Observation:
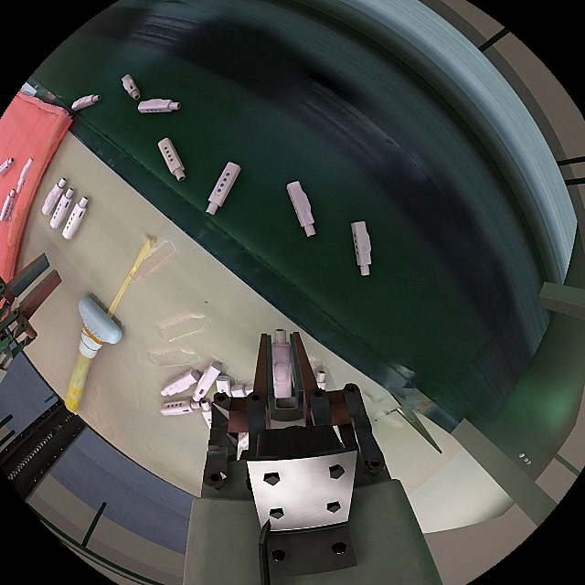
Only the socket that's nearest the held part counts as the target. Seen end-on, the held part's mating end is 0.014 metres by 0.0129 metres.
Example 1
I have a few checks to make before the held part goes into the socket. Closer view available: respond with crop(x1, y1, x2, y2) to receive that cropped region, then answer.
crop(240, 340, 340, 440)
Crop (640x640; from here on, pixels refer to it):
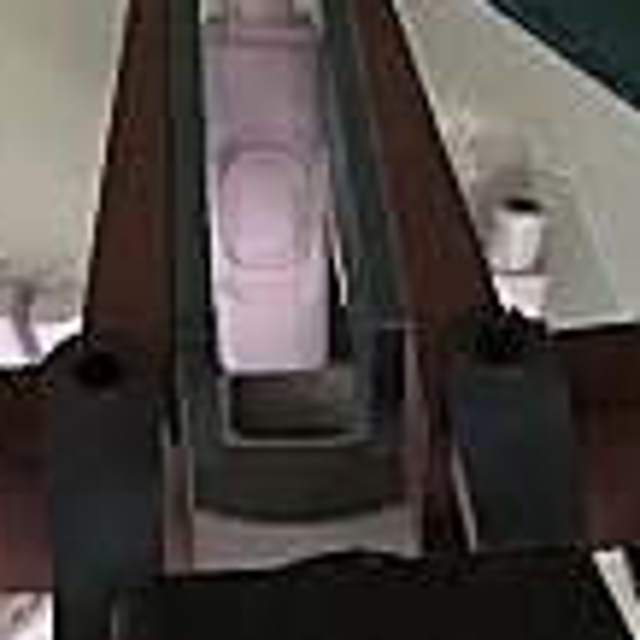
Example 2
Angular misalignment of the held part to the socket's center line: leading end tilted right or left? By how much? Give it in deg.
Right, 1°
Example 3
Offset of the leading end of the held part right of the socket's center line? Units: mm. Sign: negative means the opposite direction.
-2.2
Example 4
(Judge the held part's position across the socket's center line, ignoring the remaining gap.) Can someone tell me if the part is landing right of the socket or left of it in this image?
It's landing left of it.
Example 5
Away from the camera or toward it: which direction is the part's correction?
Toward the camera.
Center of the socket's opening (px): (293, 402)
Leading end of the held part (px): (274, 349)
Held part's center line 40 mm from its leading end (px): (260, 68)
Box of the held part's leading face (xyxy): [220, 324, 329, 376]
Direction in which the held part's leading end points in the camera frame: [0.03, 0.99, 0.12]
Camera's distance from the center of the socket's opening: 19.9 cm
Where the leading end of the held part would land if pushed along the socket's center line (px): (275, 378)
